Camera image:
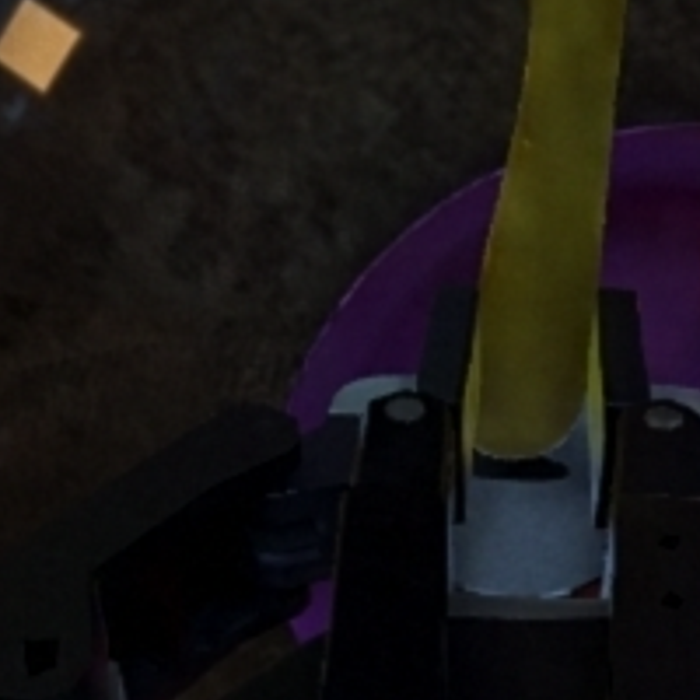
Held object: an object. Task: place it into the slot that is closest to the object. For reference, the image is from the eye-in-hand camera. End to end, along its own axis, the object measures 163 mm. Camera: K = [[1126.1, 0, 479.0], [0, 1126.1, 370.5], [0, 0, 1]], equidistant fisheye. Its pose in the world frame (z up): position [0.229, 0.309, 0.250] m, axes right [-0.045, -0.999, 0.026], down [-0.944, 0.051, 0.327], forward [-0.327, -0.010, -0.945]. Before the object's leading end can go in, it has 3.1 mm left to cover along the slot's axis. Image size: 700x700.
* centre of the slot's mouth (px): (507, 467)
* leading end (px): (514, 455)
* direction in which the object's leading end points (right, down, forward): [-0.05, 0.71, 0.71]
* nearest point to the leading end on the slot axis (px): (510, 456)
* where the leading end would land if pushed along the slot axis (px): (511, 466)

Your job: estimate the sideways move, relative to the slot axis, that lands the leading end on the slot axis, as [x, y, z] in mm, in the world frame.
[0.0, 0.7, 0.3]

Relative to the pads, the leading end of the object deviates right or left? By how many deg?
3° left

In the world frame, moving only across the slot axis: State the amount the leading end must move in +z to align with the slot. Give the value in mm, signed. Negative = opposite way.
0

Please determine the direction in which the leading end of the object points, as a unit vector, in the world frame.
[-0.90, 0.08, -0.44]

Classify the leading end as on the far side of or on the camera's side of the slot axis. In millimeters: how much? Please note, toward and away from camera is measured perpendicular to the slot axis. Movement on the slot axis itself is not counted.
0 mm

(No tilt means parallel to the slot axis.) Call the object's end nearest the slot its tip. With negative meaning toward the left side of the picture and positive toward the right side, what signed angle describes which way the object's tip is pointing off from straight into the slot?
+6°

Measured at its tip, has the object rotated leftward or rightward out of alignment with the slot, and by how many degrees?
Rightward, 6°
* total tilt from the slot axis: 6°
